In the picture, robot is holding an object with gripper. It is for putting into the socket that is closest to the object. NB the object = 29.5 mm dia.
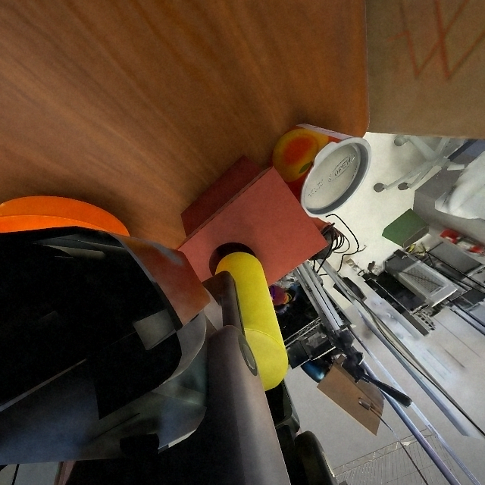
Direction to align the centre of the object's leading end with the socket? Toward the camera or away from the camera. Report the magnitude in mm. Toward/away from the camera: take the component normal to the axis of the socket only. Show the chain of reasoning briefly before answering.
Leading end at [239, 273], socket at [233, 265]
Gap along the axis ≈ 3.0 mm
Pushed straight in, it lands at [239, 271]
Its miss has a component of 5.9 px away from the camera
Scale that way ≈ 1.4 px/mm
Offset = 5.9 / 1.4 = 4.2 mm
Answer: 4.2 mm toward
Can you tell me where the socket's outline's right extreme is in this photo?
[257, 266]
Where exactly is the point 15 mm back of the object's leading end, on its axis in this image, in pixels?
[239, 286]
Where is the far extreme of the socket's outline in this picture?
[232, 286]
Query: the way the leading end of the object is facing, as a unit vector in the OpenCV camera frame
[-0.02, -0.31, 0.95]
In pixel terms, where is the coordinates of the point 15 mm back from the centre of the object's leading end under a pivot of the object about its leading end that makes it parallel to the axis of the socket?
[239, 287]
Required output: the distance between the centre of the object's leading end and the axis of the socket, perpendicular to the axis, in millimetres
5.9
